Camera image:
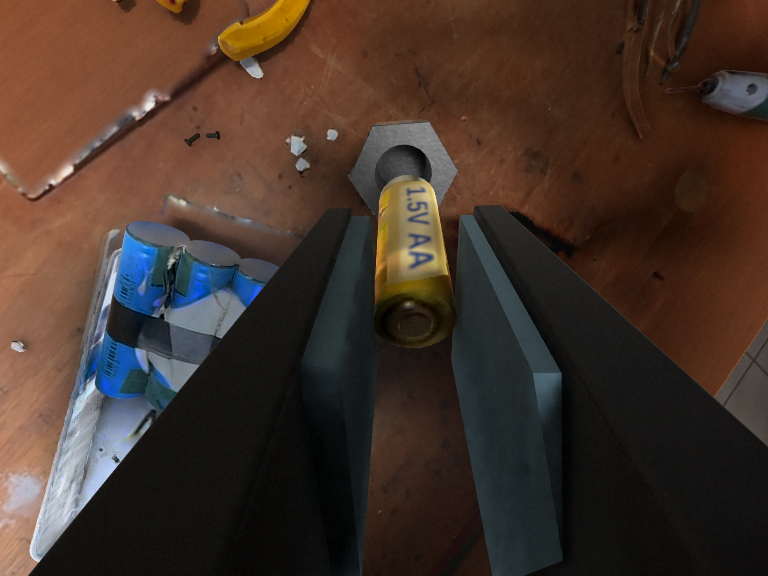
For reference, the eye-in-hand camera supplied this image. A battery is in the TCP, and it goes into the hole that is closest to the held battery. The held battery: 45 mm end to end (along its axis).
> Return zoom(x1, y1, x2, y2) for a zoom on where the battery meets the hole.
zoom(260, 90, 550, 380)
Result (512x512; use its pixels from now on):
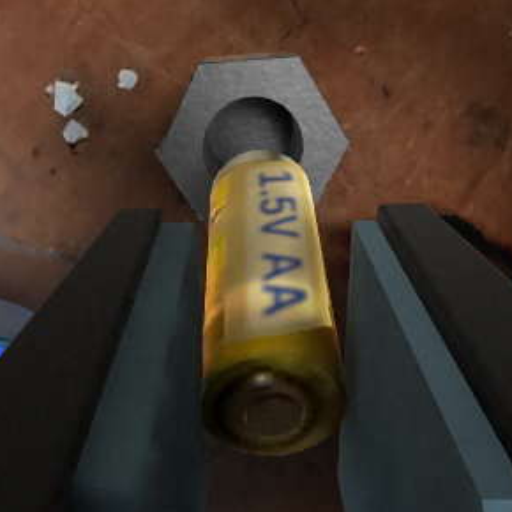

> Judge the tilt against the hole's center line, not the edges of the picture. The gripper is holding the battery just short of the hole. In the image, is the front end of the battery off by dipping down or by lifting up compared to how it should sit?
up

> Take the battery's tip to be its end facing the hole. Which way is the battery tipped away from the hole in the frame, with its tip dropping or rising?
rising

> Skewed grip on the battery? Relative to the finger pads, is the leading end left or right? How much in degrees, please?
Left, 0.5°

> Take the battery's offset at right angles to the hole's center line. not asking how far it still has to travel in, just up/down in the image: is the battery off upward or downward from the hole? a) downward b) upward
a

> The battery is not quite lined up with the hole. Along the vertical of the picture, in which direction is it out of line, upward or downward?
Downward

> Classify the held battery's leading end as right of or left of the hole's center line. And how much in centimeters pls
0.0 cm

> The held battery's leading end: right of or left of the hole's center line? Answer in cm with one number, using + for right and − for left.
0.0

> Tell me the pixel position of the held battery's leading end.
x=260, y=194

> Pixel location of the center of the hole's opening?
x=253, y=149

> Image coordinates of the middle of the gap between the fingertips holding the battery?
x=269, y=359

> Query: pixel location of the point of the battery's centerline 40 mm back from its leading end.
x=272, y=381

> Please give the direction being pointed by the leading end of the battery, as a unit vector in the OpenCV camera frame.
[0.02, -0.64, 0.77]

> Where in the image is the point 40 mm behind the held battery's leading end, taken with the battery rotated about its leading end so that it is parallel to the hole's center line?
x=273, y=283

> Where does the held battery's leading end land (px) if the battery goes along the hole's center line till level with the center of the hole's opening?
x=255, y=158
